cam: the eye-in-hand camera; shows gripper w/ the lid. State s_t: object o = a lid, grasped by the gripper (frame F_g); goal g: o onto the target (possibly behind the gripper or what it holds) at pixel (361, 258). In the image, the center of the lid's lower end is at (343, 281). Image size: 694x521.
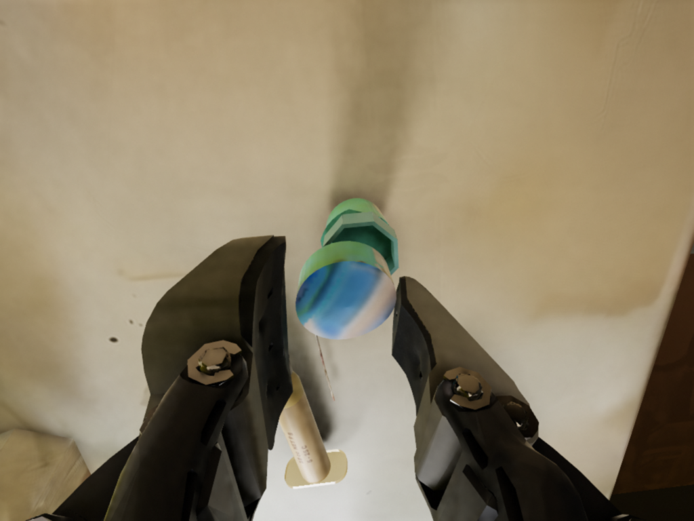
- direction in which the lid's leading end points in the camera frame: [-0.01, -0.52, 0.86]
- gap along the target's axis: 6.1 mm
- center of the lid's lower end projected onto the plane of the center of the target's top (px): (343, 272)
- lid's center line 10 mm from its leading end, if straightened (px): (343, 296)
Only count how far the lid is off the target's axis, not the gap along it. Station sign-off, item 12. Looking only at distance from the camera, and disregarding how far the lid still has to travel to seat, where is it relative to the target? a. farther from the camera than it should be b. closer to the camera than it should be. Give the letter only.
a
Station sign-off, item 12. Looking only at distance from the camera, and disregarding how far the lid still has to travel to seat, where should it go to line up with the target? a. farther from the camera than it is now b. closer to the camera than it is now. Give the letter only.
b
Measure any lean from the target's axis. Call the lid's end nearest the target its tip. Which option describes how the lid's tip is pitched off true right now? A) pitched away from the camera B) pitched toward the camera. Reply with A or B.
B
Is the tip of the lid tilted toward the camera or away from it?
toward
